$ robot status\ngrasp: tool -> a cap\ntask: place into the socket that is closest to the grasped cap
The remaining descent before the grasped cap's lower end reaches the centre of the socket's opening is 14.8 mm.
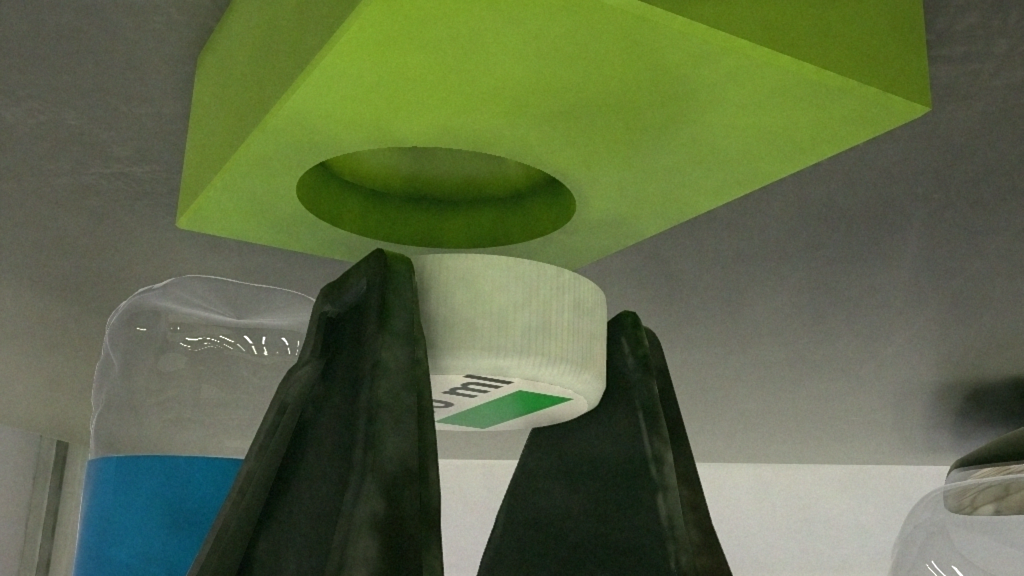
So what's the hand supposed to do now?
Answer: Swing the cap's tail end 3 deg away from the viewer, pivoting on its leading end. Move the cap 4.4 mm to the left and 6.6 mm away from the viewer. Then push it straight in.
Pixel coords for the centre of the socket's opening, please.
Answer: (437, 204)
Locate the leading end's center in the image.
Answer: (467, 303)
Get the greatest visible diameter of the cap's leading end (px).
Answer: 278 px
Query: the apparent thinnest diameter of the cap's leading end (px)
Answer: 89 px
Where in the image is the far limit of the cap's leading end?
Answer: (463, 342)
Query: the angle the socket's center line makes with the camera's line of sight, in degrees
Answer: 69 deg
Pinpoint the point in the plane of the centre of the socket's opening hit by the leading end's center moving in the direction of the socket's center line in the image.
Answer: (473, 186)
